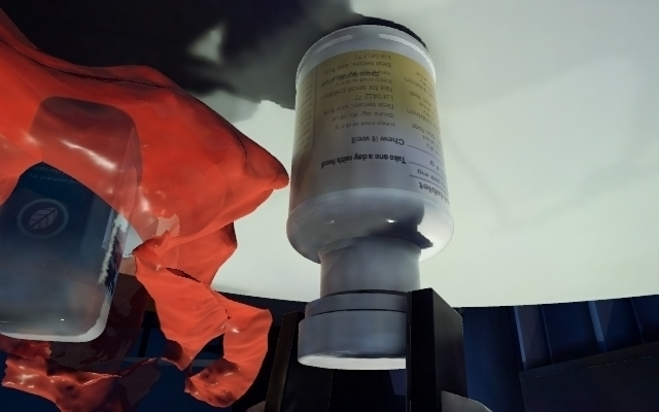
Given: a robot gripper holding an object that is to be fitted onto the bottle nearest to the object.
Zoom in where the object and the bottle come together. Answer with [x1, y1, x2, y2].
[270, 210, 460, 400]
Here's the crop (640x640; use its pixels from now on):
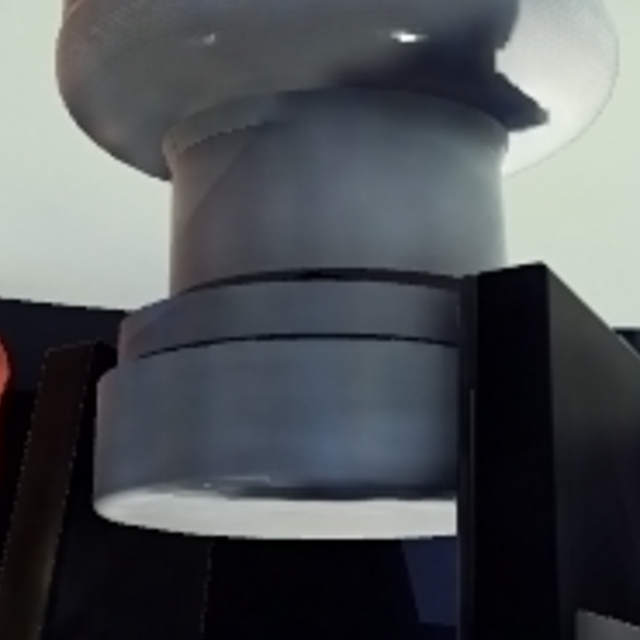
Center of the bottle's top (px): (338, 309)
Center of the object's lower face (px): (317, 333)
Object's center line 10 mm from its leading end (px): (320, 447)
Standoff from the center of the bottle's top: 2.6 mm
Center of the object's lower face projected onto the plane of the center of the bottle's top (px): (316, 305)
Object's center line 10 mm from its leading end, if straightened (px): (319, 448)
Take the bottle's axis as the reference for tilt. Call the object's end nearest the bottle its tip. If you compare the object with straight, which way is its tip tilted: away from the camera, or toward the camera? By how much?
Away from the camera, 2 degrees
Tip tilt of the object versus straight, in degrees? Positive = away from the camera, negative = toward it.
+2°
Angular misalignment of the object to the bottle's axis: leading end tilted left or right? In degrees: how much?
0 degrees
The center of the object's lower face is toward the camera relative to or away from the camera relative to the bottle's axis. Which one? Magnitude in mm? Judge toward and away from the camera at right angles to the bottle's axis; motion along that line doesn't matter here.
1.8 mm toward
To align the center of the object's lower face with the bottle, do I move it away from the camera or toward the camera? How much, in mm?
1.8 mm away
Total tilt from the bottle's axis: 2 degrees
